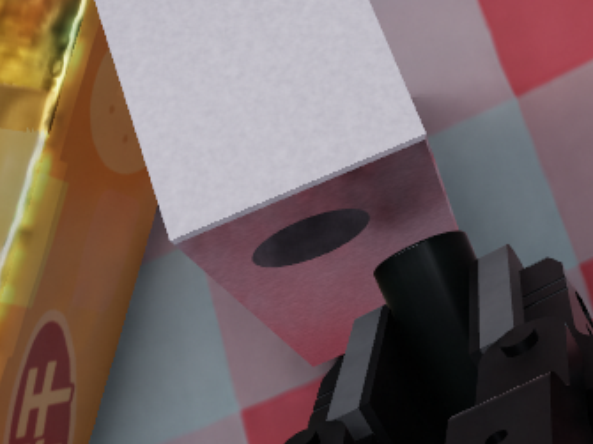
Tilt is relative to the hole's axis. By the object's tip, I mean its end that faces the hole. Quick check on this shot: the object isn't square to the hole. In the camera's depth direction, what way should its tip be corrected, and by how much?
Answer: Away from the camera, 4.5°

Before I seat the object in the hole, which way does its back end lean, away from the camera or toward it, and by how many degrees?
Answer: Away from the camera, by 4.5 degrees.

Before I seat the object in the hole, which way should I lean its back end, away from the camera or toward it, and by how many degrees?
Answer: Toward the camera, by 4.5 degrees.

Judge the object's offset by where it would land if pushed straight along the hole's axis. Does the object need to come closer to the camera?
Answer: Yes.

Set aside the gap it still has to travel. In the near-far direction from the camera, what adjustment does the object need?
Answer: Move it nearer the camera.

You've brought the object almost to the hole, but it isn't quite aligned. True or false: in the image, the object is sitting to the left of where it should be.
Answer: False

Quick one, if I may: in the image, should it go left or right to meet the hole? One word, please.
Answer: left

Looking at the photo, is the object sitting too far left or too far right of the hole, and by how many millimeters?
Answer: Too far right, 14.9 mm
